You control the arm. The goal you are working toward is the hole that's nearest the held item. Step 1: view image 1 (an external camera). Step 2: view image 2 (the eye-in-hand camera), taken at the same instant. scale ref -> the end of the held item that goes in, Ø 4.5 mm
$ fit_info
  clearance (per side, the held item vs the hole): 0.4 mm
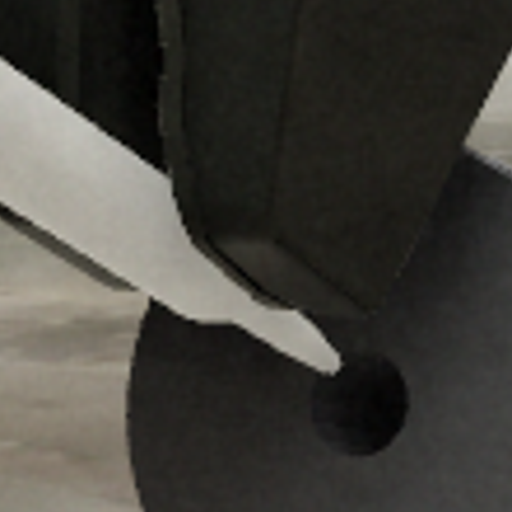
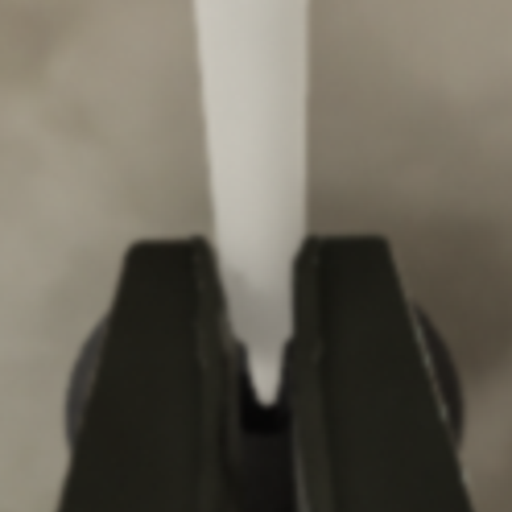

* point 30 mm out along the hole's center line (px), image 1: (57, 342)
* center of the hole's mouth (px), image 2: (263, 401)
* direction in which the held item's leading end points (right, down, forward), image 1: [0.47, 0.18, 0.87]
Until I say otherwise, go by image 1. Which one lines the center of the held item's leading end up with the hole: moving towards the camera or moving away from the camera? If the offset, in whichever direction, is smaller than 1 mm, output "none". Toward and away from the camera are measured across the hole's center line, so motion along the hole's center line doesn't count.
none
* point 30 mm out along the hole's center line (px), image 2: (257, 101)
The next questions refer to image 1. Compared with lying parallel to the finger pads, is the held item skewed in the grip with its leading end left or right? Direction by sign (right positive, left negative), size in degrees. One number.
1
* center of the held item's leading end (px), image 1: (333, 364)
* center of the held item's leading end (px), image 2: (267, 400)
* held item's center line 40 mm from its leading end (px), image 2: (252, 53)
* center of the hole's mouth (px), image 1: (358, 403)
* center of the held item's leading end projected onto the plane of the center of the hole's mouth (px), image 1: (357, 369)
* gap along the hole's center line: 2.8 mm
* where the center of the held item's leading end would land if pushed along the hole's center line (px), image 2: (267, 422)
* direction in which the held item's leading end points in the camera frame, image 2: [0.08, 0.38, 0.92]
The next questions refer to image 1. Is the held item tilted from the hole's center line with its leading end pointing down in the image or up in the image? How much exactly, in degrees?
down, 9°
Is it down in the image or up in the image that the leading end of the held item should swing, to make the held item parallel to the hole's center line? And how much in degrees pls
up, 9°
